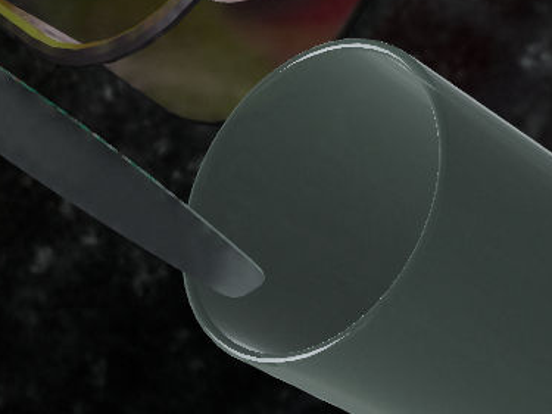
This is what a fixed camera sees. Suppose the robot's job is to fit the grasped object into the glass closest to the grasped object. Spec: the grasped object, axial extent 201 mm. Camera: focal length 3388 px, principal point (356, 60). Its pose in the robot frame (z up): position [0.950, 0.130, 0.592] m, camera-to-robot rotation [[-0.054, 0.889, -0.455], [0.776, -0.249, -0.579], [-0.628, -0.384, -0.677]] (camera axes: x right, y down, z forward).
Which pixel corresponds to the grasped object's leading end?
(252, 288)

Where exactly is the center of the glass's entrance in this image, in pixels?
(310, 198)

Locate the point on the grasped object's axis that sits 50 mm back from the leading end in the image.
(77, 172)

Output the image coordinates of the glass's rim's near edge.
(413, 251)

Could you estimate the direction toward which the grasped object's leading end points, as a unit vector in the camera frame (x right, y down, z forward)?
[0.62, 0.46, 0.63]

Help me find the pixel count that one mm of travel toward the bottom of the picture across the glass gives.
5.2

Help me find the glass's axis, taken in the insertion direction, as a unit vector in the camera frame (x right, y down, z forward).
[0.63, 0.38, 0.68]

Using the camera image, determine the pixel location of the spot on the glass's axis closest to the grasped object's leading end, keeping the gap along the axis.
(300, 192)

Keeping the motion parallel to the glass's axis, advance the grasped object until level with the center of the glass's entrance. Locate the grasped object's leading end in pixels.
(262, 293)

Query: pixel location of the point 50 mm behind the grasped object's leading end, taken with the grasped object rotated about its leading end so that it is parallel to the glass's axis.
(73, 194)

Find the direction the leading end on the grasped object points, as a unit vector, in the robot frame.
[0.09, 0.00, -1.00]

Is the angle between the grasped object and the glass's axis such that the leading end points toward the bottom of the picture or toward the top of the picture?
Down

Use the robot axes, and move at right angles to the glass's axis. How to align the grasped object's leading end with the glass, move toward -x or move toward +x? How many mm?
-x, 18 mm

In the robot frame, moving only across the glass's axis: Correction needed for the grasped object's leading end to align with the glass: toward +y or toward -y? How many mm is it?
+y, 10 mm

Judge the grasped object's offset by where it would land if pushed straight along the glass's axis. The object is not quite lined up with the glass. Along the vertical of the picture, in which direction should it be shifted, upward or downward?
Upward

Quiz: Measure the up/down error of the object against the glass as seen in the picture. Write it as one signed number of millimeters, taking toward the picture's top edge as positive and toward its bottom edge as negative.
-20 mm

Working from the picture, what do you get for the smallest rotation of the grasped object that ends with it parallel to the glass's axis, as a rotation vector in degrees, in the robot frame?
[0, 5, 0]

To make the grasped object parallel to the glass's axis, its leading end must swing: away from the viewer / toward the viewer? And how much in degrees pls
Away, 3°

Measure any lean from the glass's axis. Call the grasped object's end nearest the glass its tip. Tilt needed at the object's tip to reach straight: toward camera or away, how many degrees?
Away, 3°
